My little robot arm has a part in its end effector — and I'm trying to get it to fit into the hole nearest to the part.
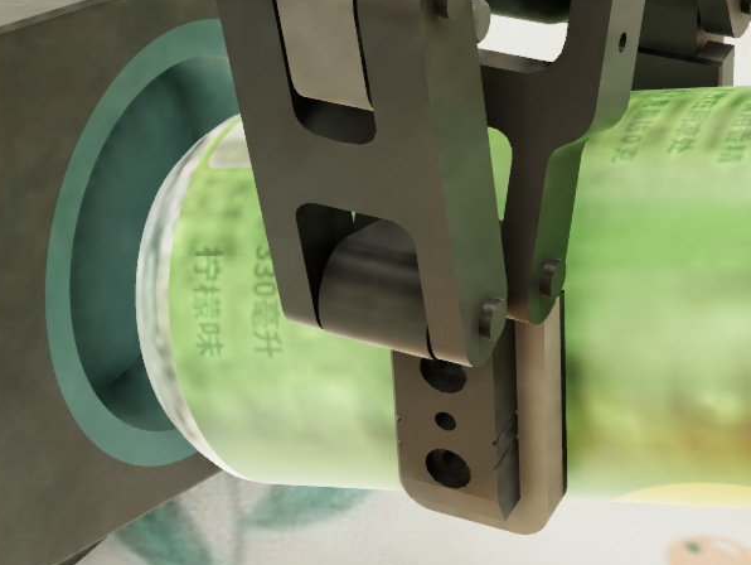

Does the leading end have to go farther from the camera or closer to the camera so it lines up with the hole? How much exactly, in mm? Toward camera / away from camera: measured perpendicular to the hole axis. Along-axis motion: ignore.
Closer, 6.3 mm
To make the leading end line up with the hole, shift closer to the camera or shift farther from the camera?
Closer
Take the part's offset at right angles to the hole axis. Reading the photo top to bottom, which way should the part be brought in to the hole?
Toward the top
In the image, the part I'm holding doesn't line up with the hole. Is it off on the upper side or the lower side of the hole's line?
lower
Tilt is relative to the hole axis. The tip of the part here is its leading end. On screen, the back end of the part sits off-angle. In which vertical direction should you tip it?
Down
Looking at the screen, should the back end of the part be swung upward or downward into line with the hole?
downward
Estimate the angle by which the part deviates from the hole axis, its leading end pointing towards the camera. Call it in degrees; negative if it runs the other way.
-2
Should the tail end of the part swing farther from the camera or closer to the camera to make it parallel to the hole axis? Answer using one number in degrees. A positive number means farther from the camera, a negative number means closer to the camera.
2
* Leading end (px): (227,295)
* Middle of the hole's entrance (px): (190,245)
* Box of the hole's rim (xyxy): [70, 55, 297, 430]
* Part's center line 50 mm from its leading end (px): (513,296)
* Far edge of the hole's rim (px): (289,269)
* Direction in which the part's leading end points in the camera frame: [-0.83, -0.02, 0.56]
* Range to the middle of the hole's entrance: 39.2 cm
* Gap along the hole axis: 4.6 mm
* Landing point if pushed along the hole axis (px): (204,290)
